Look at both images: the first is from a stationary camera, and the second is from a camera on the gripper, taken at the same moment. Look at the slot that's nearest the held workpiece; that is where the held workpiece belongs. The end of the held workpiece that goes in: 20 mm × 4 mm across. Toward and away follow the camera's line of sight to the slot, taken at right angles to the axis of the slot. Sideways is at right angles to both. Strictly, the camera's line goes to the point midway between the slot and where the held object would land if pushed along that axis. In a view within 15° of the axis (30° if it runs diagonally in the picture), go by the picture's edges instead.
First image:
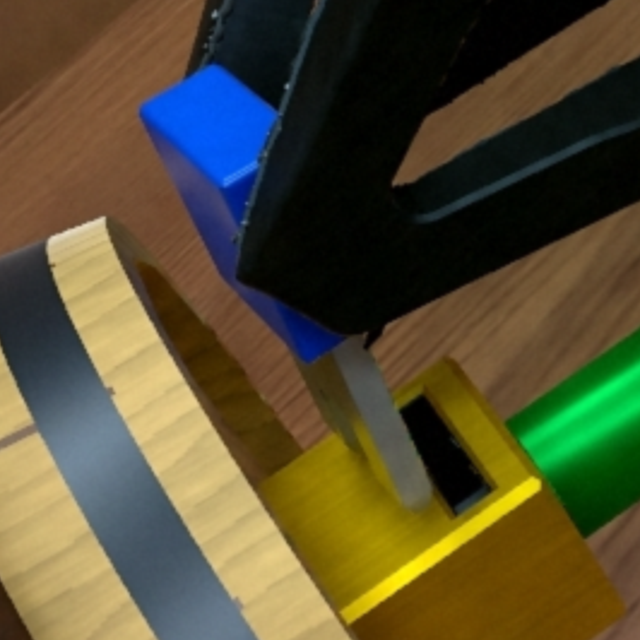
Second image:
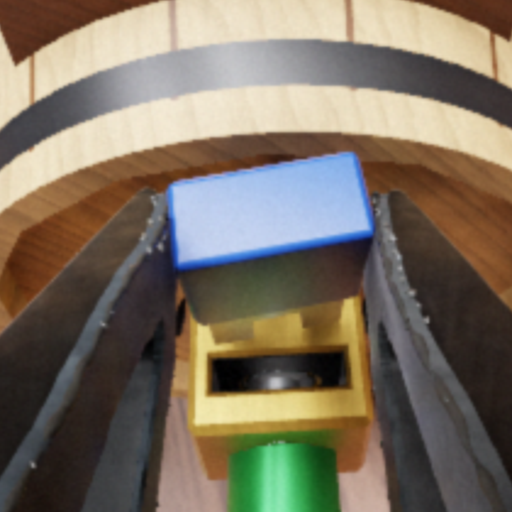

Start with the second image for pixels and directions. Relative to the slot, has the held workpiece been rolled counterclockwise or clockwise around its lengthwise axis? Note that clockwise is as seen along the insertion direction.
Counterclockwise
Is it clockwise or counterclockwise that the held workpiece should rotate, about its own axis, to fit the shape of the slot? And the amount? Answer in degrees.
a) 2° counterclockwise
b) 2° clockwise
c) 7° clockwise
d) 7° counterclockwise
c
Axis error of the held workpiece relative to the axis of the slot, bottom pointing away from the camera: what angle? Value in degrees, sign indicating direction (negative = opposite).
8
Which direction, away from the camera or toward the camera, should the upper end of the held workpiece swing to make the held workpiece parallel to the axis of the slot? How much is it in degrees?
Away, 8°
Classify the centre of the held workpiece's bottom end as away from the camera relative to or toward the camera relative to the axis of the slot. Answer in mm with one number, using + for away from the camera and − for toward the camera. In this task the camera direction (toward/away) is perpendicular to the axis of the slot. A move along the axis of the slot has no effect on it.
6.2
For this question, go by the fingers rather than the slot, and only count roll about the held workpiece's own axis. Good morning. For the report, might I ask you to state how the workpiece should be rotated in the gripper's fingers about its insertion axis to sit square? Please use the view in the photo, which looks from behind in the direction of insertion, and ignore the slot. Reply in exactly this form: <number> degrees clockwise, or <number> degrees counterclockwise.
10 degrees clockwise
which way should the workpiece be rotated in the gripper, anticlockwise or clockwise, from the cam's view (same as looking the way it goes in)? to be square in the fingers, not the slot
clockwise
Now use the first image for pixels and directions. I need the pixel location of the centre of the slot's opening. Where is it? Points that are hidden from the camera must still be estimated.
(436, 448)
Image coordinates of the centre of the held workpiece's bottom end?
(385, 471)
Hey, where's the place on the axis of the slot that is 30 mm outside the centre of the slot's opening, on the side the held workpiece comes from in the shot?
(317, 273)
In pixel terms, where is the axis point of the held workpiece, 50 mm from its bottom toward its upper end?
(220, 125)
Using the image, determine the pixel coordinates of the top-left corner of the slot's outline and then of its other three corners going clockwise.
(383, 412), (421, 386), (493, 487), (453, 515)
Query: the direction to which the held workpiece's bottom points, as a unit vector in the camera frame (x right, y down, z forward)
[0.25, 0.75, 0.61]
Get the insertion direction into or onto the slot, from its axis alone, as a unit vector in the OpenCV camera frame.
[0.36, 0.68, 0.63]
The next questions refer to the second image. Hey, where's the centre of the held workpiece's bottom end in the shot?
(276, 324)
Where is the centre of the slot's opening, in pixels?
(278, 370)
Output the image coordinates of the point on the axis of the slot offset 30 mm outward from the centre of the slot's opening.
(273, 288)
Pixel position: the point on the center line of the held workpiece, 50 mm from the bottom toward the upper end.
(269, 209)
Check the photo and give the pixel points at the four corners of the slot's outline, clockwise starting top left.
(209, 355), (345, 347), (349, 385), (209, 393)
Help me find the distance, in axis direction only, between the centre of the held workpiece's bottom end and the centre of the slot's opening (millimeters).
1.5 mm
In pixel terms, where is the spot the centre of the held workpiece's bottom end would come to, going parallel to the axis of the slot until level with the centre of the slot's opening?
(276, 328)
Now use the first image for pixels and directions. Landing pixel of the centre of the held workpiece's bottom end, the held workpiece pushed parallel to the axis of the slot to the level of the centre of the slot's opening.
(391, 479)
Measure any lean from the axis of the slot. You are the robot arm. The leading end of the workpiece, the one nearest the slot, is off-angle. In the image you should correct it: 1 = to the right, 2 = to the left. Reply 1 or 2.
1
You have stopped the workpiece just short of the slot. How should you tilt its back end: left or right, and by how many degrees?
Left, 8°
